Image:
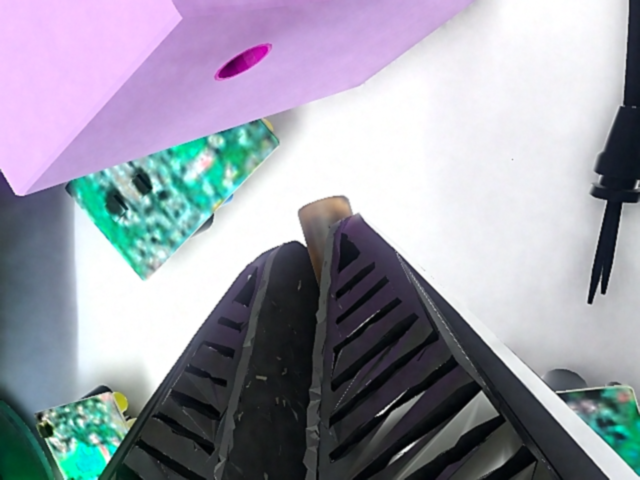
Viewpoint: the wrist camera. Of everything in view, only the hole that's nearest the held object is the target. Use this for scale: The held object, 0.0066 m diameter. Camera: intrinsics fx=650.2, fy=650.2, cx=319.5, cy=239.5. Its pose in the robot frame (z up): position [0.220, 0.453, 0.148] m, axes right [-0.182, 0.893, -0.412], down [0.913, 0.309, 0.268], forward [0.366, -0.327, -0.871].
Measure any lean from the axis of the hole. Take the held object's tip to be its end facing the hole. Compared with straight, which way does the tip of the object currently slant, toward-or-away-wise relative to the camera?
Away from the camera
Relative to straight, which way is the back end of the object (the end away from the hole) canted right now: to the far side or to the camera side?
Camera side
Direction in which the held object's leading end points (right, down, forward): [-0.28, -0.95, 0.16]
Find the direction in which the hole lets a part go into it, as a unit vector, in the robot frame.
[-0.71, -0.71, 0.00]
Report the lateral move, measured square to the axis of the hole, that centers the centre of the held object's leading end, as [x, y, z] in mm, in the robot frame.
[0.5, -0.5, -2.2]
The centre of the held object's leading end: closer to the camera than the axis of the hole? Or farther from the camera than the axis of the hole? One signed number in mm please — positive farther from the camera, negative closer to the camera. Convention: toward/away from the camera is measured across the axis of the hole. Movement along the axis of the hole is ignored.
-2.3
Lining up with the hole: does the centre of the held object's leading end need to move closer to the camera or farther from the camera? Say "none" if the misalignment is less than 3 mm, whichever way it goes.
none
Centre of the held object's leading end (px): [322, 204]
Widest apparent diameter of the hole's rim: 57 px
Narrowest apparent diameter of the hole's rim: 15 px
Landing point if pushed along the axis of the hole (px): [238, 59]
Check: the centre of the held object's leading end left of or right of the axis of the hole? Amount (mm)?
0.4 mm left
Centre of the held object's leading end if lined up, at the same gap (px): [324, 203]
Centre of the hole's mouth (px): [243, 62]
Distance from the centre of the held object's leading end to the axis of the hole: 2.3 mm
